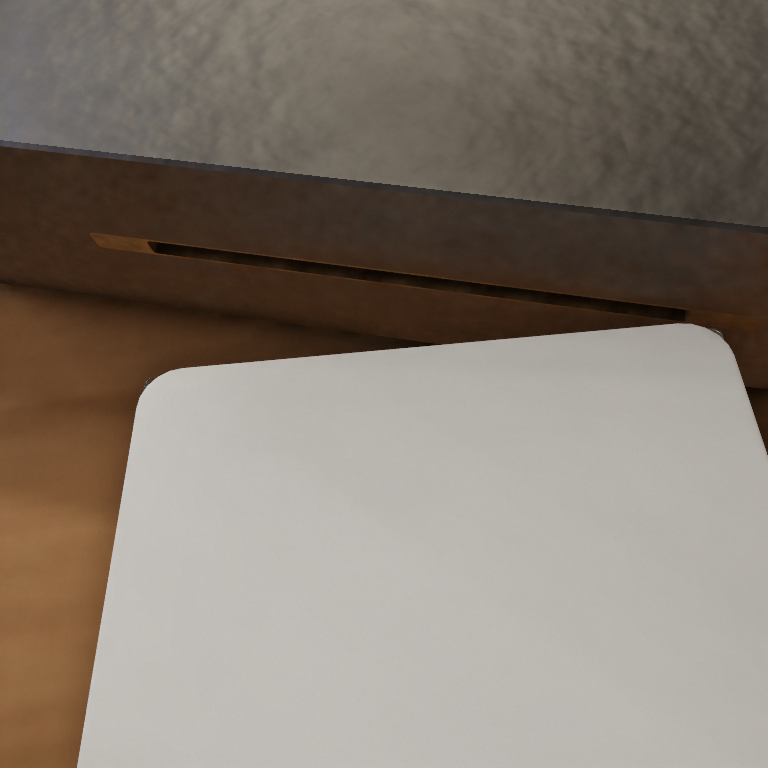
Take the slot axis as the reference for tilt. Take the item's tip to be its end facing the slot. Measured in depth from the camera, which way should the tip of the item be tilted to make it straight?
Toward the camera
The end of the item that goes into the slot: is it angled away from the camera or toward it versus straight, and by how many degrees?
Away from the camera, 11°
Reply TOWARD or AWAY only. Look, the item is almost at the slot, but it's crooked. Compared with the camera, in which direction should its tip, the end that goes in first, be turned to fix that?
TOWARD
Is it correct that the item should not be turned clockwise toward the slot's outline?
No
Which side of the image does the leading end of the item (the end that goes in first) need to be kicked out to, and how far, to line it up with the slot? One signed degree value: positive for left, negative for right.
-11°
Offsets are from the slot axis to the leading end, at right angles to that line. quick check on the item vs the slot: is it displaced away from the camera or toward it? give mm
toward the camera, 2.4 mm
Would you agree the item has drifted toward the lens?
Yes
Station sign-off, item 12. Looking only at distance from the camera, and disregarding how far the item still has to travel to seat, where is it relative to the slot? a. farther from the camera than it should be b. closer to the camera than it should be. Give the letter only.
b
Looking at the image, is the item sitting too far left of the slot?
No
